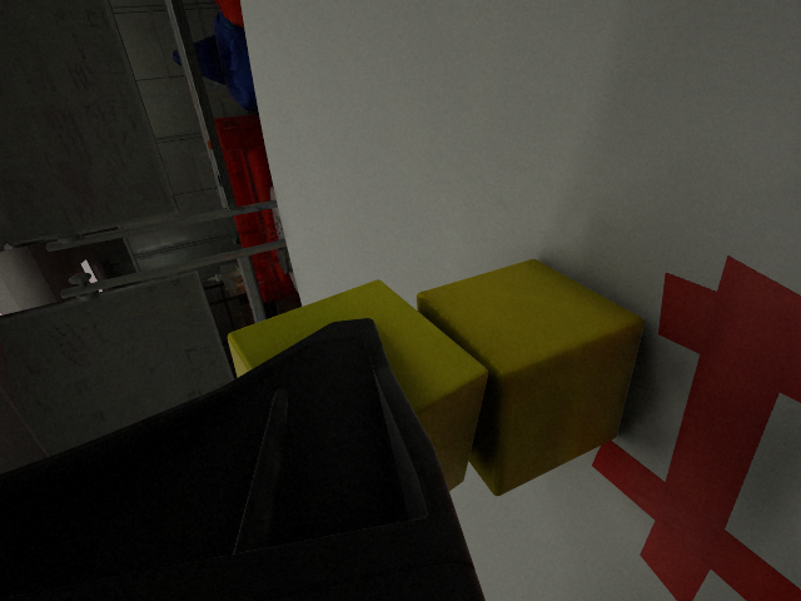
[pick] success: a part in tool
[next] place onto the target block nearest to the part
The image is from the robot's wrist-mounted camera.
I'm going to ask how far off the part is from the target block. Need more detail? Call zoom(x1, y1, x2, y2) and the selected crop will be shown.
zoom(230, 221, 610, 601)
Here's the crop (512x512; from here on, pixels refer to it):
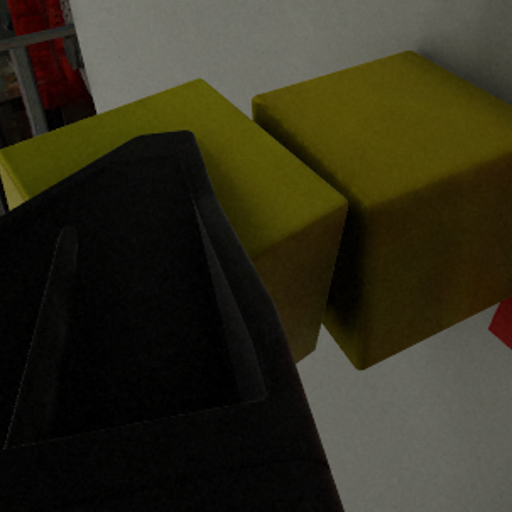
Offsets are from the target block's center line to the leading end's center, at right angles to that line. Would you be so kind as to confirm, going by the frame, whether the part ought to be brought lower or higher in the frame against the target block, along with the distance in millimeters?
Lower, 7 mm
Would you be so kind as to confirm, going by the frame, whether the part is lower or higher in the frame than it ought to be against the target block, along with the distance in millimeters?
Higher, 7 mm
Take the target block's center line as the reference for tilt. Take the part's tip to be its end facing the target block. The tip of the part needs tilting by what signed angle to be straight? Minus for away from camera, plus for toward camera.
+10°
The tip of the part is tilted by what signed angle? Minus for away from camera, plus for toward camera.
-10°
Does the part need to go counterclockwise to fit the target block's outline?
Yes
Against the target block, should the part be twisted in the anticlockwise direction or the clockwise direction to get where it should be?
anticlockwise
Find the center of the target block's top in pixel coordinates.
[300, 228]
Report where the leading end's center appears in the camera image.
[259, 211]
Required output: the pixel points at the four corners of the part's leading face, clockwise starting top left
[201, 74], [353, 199], [317, 350], [198, 219]
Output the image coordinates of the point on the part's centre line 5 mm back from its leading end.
[242, 220]
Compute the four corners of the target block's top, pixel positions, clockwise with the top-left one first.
[248, 94], [366, 207], [357, 376], [258, 241]
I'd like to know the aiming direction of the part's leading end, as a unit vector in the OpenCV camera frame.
[0.80, -0.32, 0.50]
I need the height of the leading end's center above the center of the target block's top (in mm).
8
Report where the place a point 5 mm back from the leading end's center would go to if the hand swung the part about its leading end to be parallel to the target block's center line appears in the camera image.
[239, 218]
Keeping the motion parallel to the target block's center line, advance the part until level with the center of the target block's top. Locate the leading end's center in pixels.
[290, 200]
